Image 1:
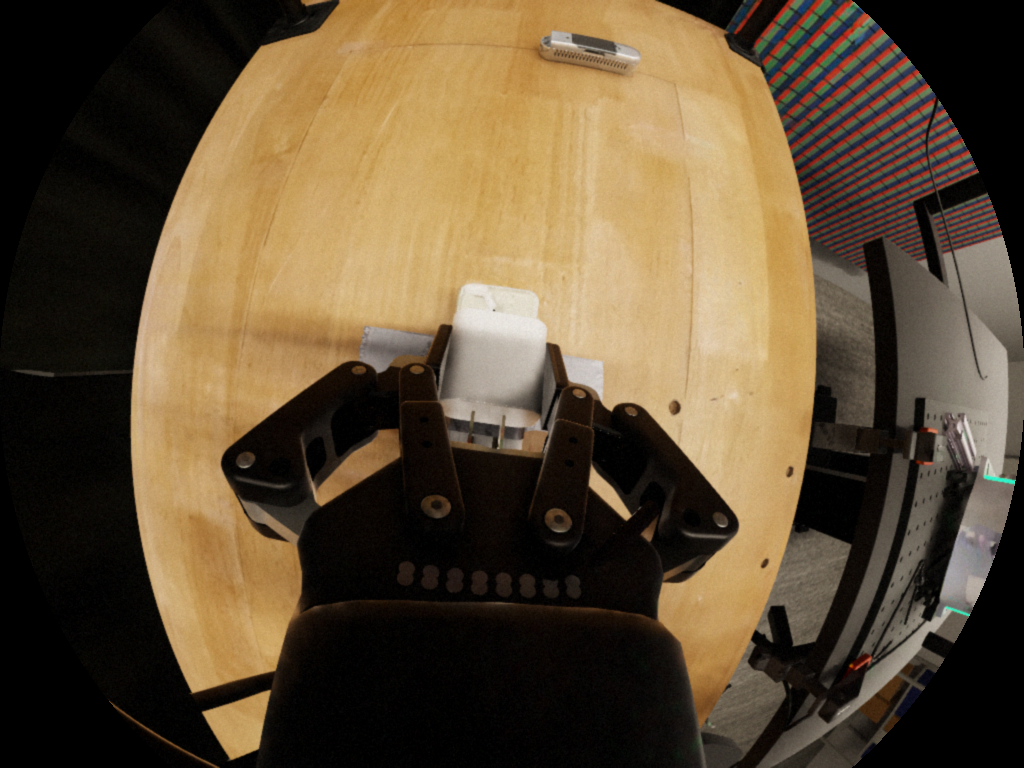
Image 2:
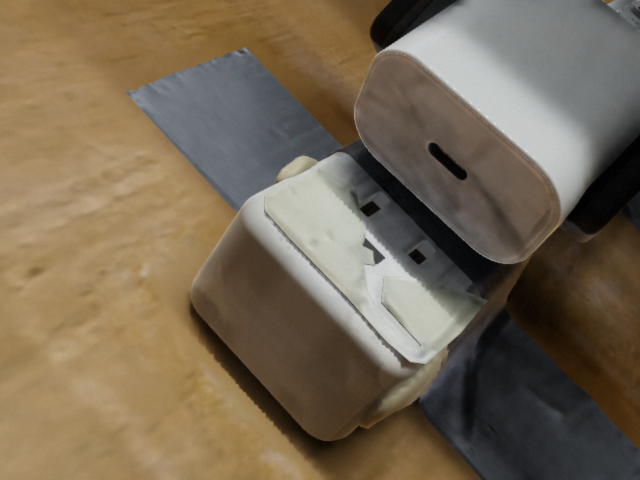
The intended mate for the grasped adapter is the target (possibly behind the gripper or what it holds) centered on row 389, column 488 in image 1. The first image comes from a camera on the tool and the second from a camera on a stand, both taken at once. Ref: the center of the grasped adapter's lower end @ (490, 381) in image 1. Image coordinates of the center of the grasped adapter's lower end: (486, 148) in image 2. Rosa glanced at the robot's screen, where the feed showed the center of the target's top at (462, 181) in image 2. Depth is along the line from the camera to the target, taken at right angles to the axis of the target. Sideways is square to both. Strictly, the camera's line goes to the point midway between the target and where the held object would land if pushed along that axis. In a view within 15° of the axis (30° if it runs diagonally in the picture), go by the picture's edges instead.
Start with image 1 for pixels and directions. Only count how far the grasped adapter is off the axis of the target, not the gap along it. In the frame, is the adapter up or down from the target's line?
It's up from the line in the frame.

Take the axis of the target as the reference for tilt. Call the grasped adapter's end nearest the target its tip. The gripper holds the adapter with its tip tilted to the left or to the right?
The tip is tilted to the left.

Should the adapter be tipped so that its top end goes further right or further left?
left

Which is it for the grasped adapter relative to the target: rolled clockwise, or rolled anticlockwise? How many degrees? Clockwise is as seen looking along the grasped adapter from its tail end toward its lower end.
Clockwise, 1°

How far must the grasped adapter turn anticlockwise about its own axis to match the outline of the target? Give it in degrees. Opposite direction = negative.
1

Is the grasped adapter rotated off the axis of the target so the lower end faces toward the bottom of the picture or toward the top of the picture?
Down

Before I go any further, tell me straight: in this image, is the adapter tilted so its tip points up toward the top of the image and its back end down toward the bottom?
No

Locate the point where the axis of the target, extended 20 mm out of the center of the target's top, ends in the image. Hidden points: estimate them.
(488, 388)

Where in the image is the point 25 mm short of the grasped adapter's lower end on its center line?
(497, 358)

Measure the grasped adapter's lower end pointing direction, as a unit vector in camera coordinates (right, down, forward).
[-0.16, 0.36, 0.92]

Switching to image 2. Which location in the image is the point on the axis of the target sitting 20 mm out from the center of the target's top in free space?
(522, 115)

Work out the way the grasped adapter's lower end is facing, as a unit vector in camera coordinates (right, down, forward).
[-0.21, 0.49, 0.85]

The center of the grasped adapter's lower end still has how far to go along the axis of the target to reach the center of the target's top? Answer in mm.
11.4 mm

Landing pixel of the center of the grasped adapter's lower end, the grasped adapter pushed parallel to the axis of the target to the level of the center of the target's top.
(453, 185)

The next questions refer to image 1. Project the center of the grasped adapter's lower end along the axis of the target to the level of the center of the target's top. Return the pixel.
(490, 381)

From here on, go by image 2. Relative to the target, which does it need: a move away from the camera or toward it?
away

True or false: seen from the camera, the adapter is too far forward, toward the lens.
True
